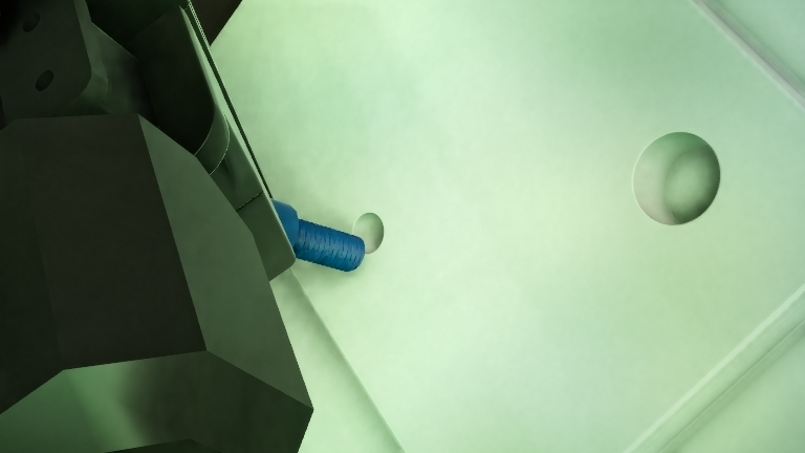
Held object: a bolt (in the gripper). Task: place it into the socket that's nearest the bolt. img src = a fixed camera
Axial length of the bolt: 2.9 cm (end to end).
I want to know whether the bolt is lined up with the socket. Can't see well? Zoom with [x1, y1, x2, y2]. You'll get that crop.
[280, 170, 440, 330]
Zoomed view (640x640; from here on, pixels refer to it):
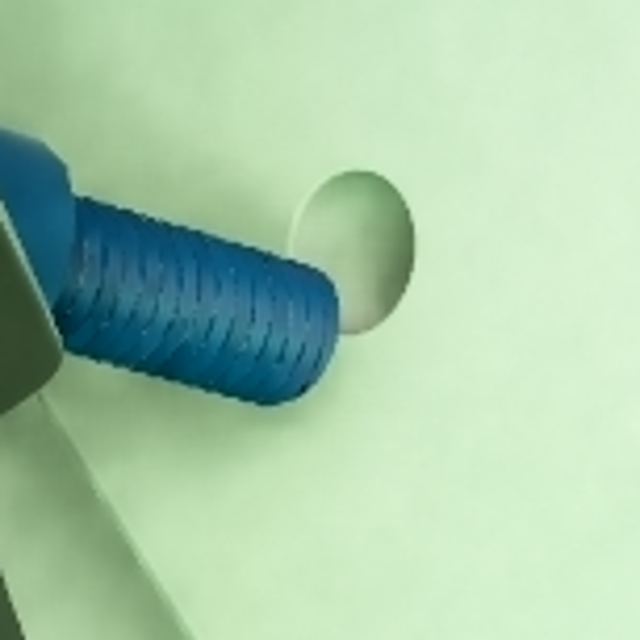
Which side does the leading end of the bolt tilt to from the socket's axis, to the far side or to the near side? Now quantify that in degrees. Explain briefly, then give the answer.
Leading end at (290, 336)
10 mm back along its center line: (153, 297)
If it were straight, that would be at (166, 319)
The difference has a component of 18.2 px to the far side
At about 13.68 px/mm, that's 18.2 / 13.68 = 1.3 mm
Its tail end leans asin(1.3 / 10) = 7° that way, so its leading end points to the near side
Answer: near side, 7°
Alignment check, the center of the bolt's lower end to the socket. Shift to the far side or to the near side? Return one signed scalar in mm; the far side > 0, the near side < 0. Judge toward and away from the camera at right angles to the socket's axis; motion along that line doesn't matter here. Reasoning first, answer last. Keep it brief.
Leading end at (290, 336), socket at (349, 252)
Gap along the axis ≈ 2.5 mm
Pushed straight in, it lands at (320, 340)
Its miss has a component of 15.9 px to the far side
Scale that way ≈ 13.63 px/mm
Offset = 15.9 / 13.63 = 1.2 mm
Answer: -1.2
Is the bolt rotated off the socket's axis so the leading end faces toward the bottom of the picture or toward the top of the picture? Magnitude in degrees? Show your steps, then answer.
Leading end at (290, 336)
10 mm back along its center line: (153, 297)
If it were straight, that would be at (166, 319)
The difference has a component of 20.1 px toward the top of the picture
At about 18.78 px/mm, that's 20.1 / 18.78 = 1.1 mm
Its tail end leans asin(1.1 / 10) = 6° that way, so its leading end points toward the bottom of the picture
Answer: down, 6°
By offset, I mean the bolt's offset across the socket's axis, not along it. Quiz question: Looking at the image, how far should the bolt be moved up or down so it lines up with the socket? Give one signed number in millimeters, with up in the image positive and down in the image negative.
+5.1 mm
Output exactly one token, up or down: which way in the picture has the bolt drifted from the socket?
down
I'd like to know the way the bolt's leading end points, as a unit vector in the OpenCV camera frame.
[0.70, 0.23, 0.67]
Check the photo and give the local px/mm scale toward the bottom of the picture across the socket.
18.1
